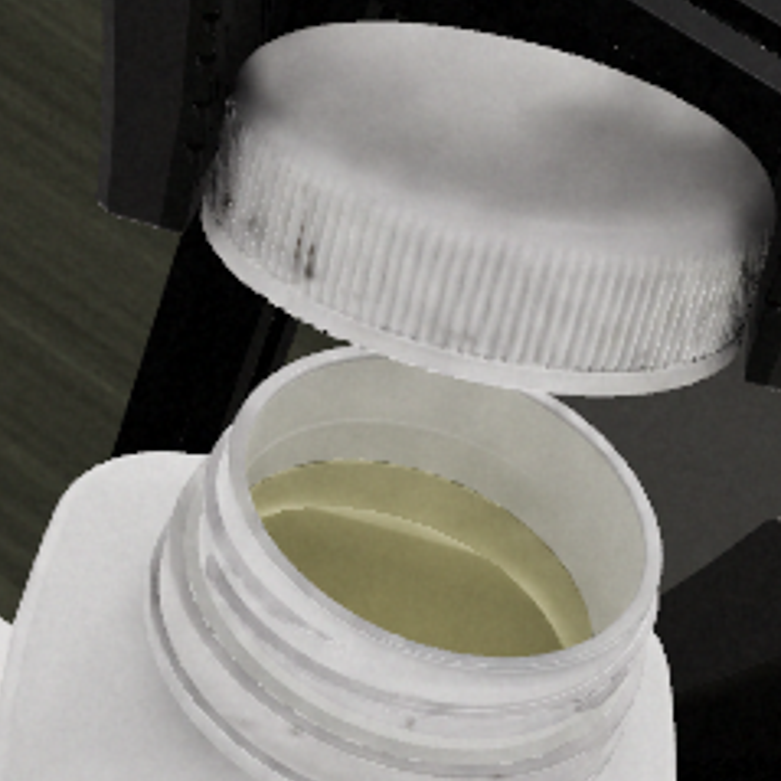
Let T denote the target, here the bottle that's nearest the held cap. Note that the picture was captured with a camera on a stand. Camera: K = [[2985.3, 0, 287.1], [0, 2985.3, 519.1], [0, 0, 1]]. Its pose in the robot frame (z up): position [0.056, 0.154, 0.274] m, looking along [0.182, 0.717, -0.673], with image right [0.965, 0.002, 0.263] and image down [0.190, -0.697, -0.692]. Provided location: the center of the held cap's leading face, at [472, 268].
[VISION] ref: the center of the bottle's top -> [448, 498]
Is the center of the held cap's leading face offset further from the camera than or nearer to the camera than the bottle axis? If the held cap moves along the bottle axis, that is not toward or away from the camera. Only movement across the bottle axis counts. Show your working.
Leading end at [472, 268], bottle at [448, 498]
Gap along the axis ≈ 23.2 mm
Pushed straight on, it lands at [380, 493]
Its miss has a component of 21.5 px nearer to the camera
Scale that way ≈ 8.5 px/mm
Offset = 21.5 / 8.5 = 2.5 mm
Answer: nearer

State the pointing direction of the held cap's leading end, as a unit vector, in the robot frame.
[0.05, -0.28, -0.96]

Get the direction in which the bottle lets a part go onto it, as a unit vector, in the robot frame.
[0.00, 0.00, -1.00]

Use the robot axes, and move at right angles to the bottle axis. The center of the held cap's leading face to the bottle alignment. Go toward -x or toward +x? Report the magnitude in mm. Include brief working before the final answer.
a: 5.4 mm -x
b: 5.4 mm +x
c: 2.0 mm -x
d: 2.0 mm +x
Move to the right ≈ 4.9 mm, along [0.96, -0.29, 0.00]
Move further from the camera ≈ 2.5 mm, along [0.29, 0.96, 0.00]
x: 4.9 × 0.96 + 2.5 × 0.29 = 5.4 mm
Answer: b

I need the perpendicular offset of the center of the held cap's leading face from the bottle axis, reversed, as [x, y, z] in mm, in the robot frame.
[5.5, 1.0, 0.0]

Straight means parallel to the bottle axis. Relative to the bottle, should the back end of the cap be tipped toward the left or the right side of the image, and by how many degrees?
Toward the right side, 7 degrees

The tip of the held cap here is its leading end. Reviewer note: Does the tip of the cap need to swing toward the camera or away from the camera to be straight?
The tip needs to swing 15° away from the camera.
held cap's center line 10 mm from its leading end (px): [505, 139]
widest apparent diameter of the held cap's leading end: 554 px
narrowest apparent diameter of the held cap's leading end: 207 px
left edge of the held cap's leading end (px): [208, 194]
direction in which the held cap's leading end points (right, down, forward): [-0.20, 0.87, 0.46]
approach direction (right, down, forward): [-0.26, 0.69, 0.67]
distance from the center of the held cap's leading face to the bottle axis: 5.5 mm
